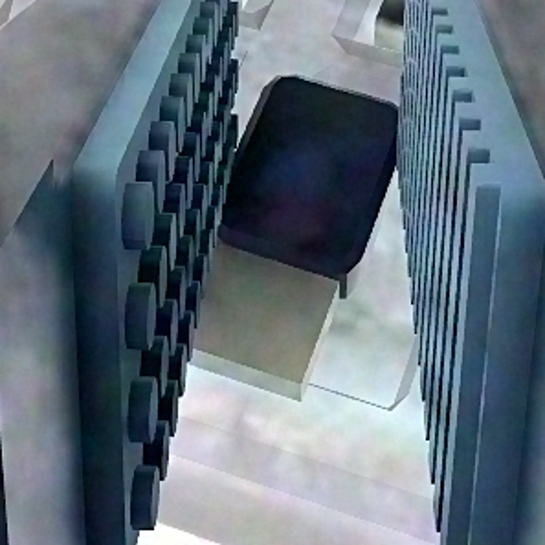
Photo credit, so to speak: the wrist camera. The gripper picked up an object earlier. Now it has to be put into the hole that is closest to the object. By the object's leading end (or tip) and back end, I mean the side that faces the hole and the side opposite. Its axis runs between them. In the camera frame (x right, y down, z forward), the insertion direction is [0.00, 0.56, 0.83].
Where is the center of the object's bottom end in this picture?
(293, 246)
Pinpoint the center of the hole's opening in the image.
(357, 221)
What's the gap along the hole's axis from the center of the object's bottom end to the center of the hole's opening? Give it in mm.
1.2 mm
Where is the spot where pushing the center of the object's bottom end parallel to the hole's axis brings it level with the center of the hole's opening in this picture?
(293, 253)
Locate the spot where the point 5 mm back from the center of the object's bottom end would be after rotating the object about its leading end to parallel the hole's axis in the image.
(292, 218)
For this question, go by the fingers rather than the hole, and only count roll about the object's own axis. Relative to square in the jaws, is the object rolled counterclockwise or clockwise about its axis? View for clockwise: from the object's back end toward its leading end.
clockwise
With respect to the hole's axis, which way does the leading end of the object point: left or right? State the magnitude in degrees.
left, 0.1°
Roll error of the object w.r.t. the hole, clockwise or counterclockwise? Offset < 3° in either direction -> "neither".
neither
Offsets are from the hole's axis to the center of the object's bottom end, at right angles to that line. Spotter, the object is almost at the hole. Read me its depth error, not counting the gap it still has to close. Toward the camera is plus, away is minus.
+3.6 mm
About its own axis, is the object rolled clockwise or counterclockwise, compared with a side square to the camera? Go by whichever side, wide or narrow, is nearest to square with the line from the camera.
clockwise
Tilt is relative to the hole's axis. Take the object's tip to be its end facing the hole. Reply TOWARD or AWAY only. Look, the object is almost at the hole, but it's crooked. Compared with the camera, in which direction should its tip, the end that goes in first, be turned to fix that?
TOWARD
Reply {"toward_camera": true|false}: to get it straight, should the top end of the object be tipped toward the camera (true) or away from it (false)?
{"toward_camera": false}
